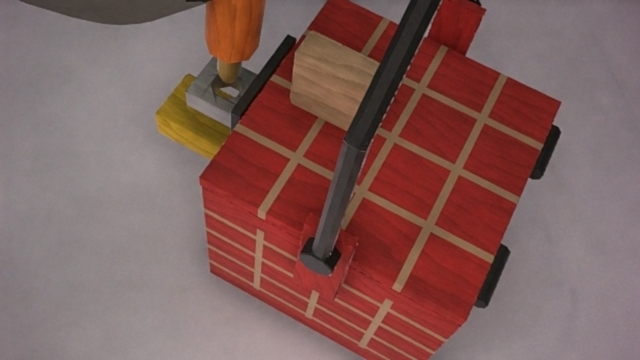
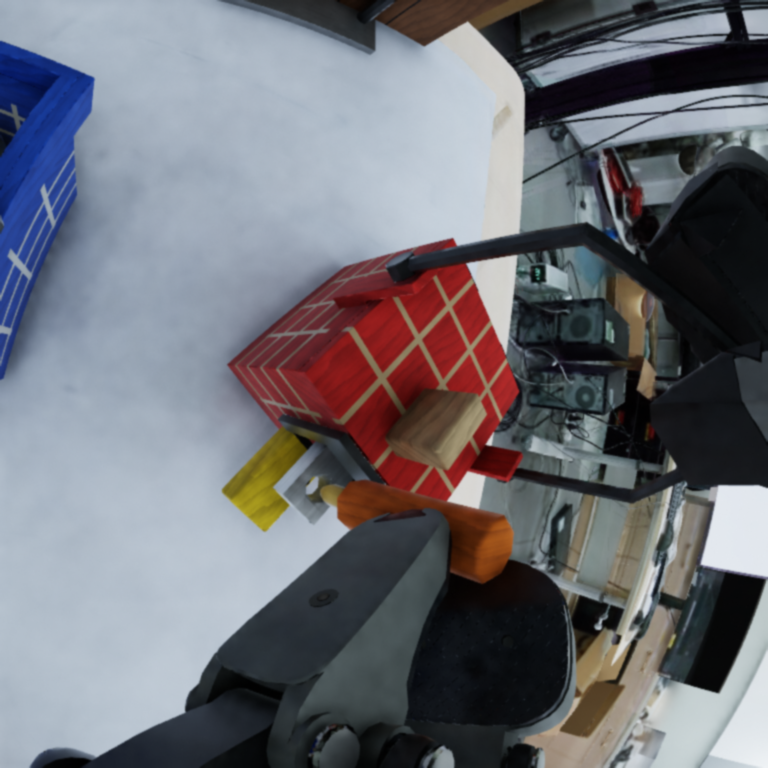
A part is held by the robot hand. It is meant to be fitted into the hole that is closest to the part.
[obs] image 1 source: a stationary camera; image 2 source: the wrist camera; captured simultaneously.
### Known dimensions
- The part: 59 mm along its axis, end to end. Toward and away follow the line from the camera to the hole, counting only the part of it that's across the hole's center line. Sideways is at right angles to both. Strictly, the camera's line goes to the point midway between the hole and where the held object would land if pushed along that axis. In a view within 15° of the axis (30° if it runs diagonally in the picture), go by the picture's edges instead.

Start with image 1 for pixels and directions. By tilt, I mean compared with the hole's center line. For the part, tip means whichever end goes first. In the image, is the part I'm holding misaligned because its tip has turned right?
No

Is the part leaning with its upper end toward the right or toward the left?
Its upper end is leaning toward the right.
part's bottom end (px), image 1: (228, 78)
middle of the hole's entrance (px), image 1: (227, 85)
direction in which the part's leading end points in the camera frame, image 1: [-0.17, 0.47, 0.87]
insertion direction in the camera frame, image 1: [-0.10, 0.47, 0.88]
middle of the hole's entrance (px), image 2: (318, 489)
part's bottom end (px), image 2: (324, 491)
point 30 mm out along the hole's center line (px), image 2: (382, 522)
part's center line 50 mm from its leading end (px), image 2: (460, 539)
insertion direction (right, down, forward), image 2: [-0.64, -0.07, 0.76]
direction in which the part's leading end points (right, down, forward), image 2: [-0.66, 0.00, 0.75]
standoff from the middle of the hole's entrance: 3.2 mm
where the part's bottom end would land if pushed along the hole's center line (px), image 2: (318, 488)
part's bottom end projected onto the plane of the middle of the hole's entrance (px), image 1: (228, 85)
